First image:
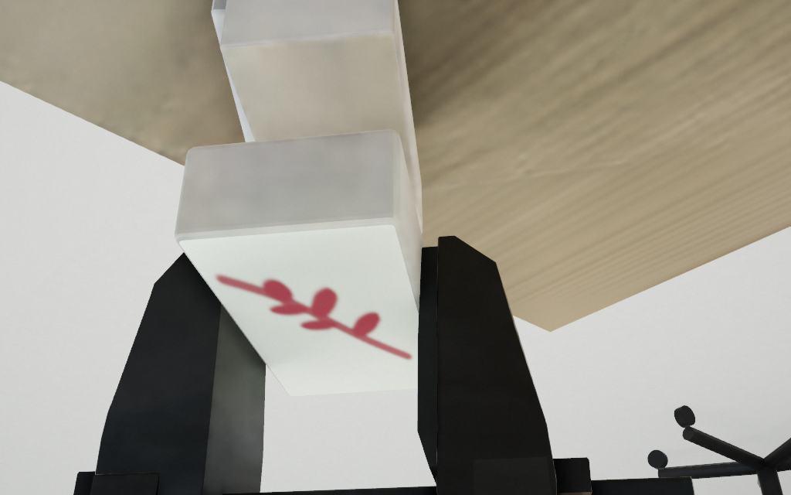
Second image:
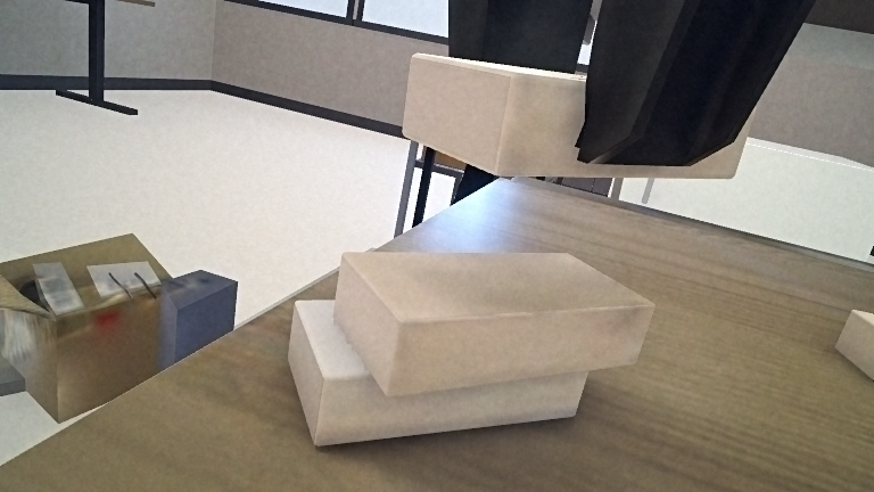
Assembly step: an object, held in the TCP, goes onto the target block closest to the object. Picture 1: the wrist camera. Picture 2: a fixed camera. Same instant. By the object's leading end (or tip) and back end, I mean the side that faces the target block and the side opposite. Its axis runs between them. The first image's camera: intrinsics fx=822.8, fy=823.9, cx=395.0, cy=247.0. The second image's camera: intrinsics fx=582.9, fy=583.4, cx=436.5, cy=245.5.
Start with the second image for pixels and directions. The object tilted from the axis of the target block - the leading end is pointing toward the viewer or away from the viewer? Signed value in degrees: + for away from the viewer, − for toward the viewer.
1
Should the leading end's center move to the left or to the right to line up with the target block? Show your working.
Leading end at (573, 159), target block at (503, 278)
Gap along the axis ≈ 26.1 mm
Pushed straight on, it lands at (540, 281)
Its miss has a component of 36.8 px to the right
Scale that way ≈ 4.91 px/mm
Offset = 36.8 / 4.91 = 7.5 mm
Answer: left
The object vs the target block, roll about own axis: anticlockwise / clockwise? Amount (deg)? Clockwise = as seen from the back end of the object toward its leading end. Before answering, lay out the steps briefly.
Across its leading end, its midline runs from (439, 154) to (674, 162)
Matched to the target block, that would run from (436, 152) to (678, 163)
So it's rolled about 2° anticlockwise
Answer: anticlockwise, 2°
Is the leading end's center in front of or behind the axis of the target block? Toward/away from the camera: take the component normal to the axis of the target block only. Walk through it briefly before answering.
The second image: leading end at (573, 159), target block at (503, 278)
The first image: leading end at (334, 245), target block at (334, 155)
Let g be the gap along the axis, d the offset away from the second image's camera, and s the offset to the right in the second image
s ≈ 7.5 mm
In the second image it looks 25.7 mm out along the axis: 0.94 g + 0.34 d - 0.01 s = 25.7
In the first image it looks 0.6 mm across the axis (right is positive): -0.87 d + 0.5 s = 0.6
Solving: g = 26.1 mm, d = 3.6 mm
Answer: behind
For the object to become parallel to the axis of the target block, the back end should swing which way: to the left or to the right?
right
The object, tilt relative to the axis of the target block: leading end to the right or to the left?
right
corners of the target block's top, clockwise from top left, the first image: (214, 46), (395, 30), (423, 235), (291, 244)
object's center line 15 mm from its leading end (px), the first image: (331, 327)
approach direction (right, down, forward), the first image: [-0.01, -0.84, 0.54]
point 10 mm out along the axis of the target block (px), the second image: (514, 232)
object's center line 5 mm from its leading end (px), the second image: (578, 133)
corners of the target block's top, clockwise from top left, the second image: (339, 250), (567, 251), (659, 304), (401, 320)
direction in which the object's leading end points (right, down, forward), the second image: [-0.14, 0.93, 0.33]
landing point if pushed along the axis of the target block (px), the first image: (339, 126)
